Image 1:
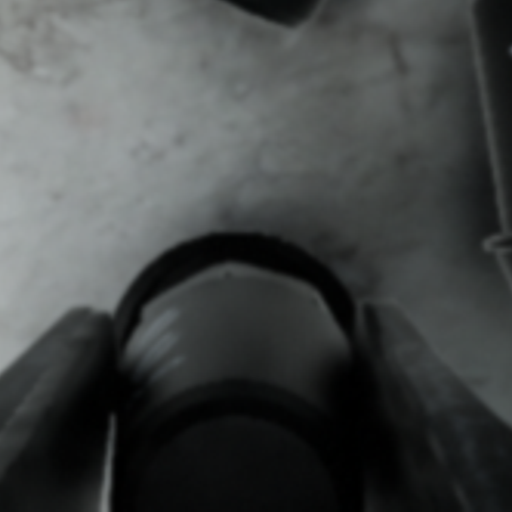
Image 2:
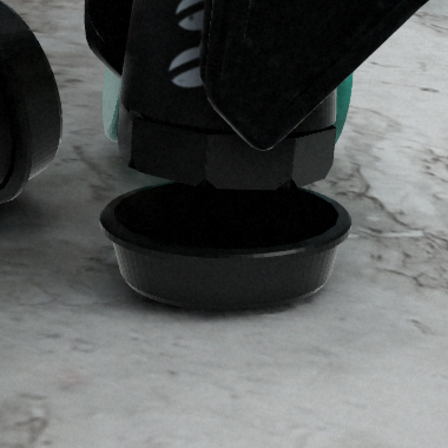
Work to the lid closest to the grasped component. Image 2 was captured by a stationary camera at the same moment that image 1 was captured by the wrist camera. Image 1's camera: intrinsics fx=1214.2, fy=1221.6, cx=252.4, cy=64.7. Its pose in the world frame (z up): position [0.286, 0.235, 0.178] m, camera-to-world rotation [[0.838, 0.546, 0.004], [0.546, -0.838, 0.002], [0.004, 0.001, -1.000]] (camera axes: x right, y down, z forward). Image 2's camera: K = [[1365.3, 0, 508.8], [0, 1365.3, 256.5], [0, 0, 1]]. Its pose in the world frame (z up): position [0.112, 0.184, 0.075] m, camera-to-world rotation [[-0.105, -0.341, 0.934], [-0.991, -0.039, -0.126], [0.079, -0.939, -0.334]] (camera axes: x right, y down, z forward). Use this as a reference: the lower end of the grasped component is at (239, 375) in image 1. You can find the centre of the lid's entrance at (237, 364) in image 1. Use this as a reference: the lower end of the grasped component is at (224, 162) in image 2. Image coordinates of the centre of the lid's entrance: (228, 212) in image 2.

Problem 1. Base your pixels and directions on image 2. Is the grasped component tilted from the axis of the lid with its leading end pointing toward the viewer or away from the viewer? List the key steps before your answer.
If it were straight, the grasped component would be seen about 74° from end-on
It's seen about 76° from end-on
Its rear end leans 76 - 74 = 2° away from the viewer, so its leading end points toward the viewer
Answer: toward

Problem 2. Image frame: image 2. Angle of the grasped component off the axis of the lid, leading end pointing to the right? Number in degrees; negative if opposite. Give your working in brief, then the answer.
Leading end at (224, 162)
10 mm back along its center line: (229, 95)
If it were straight, that would be at (224, 95)
The difference has a component of 4.9 px to the right
At about 7.11 px/mm, that's 4.9 / 7.11 = 0.7 mm
Its rear end leans asin(0.7 / 10) = 4° that way, so its leading end points to the left
Answer: -4
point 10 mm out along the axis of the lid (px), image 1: (236, 383)
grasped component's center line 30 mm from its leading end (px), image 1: (237, 468)
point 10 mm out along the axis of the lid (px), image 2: (228, 147)
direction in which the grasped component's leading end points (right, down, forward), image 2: [-0.14, 0.95, 0.28]
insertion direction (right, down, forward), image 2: [-0.08, 0.94, 0.33]
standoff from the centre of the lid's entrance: 7.6 mm
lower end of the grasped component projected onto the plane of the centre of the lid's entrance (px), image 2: (223, 212)
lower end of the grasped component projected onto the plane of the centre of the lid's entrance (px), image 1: (239, 360)
